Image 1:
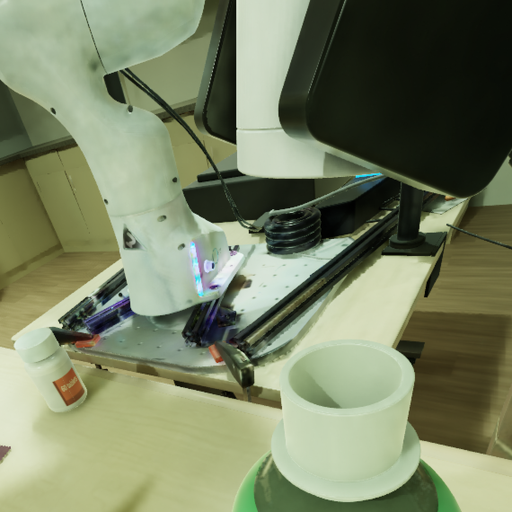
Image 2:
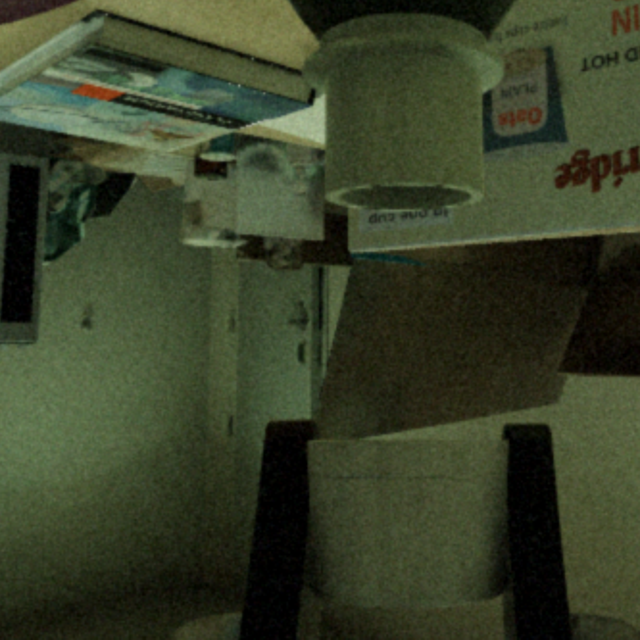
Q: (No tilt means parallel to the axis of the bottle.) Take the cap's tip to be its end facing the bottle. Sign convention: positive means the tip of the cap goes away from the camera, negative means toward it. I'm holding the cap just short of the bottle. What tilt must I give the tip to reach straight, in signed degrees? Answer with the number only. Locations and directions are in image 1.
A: 4

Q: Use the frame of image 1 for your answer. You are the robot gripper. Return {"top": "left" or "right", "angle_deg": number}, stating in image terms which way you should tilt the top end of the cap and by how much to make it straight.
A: {"top": "left", "angle_deg": 6}

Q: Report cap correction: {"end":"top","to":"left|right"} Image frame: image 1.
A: {"end":"top","to":"left"}

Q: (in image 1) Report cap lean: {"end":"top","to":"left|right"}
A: {"end":"top","to":"right"}
